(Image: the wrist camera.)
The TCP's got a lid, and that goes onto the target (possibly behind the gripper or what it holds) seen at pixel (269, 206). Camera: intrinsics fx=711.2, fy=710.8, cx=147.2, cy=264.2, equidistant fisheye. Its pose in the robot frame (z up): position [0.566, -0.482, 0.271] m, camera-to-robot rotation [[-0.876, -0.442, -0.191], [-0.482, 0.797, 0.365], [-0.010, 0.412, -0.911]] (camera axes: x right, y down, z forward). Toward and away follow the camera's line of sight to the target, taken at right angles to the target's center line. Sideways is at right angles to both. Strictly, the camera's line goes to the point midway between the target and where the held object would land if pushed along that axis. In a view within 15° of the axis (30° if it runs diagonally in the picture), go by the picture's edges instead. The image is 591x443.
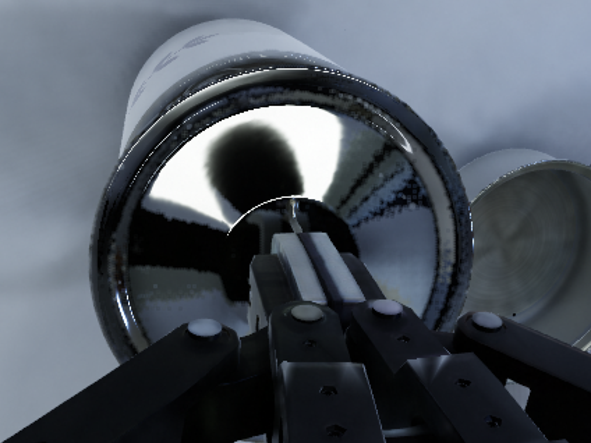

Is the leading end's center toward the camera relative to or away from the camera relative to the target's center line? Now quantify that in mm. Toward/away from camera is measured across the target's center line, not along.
away, 11.9 mm
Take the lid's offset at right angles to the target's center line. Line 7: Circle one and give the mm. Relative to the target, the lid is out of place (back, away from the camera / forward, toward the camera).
Back, away from the camera, 11.9 mm
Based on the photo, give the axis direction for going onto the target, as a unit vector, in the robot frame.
[0.00, 0.00, -1.00]
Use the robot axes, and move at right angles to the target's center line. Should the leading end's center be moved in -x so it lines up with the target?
no
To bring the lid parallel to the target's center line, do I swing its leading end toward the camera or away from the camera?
toward
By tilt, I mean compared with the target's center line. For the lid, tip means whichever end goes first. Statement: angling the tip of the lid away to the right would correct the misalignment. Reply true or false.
true
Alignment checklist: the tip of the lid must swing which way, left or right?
right
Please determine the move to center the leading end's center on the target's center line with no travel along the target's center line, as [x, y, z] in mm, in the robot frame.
[8.8, -8.1, 0.0]
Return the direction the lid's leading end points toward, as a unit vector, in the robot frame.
[-0.07, 0.13, -0.99]
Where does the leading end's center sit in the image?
[288, 265]
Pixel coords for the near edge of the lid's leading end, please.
[218, 109]
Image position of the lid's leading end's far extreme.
[344, 400]
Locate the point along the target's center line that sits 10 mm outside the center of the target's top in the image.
[275, 220]
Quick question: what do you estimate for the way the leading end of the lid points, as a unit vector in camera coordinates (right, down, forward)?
[0.01, -0.27, 0.96]
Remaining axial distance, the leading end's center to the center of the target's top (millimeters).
11.7 mm
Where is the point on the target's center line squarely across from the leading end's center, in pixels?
[276, 222]
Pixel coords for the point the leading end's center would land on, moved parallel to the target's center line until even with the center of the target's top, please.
[280, 246]
